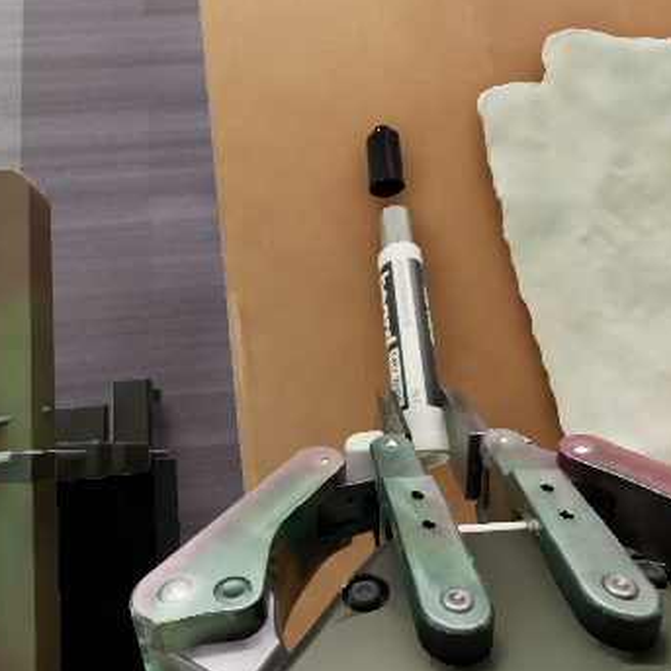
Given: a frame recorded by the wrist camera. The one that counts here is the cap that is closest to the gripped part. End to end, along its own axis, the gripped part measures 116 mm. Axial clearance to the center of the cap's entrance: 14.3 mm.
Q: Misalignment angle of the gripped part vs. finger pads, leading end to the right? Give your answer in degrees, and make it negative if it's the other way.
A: +1
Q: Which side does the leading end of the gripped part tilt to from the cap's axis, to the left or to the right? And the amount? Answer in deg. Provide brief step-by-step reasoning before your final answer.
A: Leading end at [394, 216]
50 mm back along its center line: [405, 303]
If it were straight, that would be at [403, 322]
The difference has a component of 2.7 px to the right
At about 2.38 px/mm, that's 2.7 / 2.38 = 1.1 mm
Its back end leans asin(1.1 / 50) = 1° that way, so its leading end points to the left
Answer: 1° left
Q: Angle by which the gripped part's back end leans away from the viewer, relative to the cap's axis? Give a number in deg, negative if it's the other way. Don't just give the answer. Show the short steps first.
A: If it were straight, the gripped part would be seen about 64° from end-on
It's seen about 43° from end-on
Its back end leans 64 - 43 = 21° toward the viewer, so its leading end points away from the viewer
Answer: -21
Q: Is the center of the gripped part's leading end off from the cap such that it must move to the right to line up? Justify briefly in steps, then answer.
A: Leading end at [394, 216], cap at [387, 188]
Gap along the axis ≈ 14.3 mm
Pushed straight in, it lands at [391, 187]
Its miss has a component of 4.5 px to the right
Scale that way ≈ 2.18 px/mm
Offset = 4.5 / 2.18 = 2.1 mm
Answer: No
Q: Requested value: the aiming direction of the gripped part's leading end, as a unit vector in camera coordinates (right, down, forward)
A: [-0.05, -0.86, 0.50]
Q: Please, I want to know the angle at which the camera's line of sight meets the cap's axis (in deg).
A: 61
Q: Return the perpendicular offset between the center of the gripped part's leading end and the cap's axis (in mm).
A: 2.1
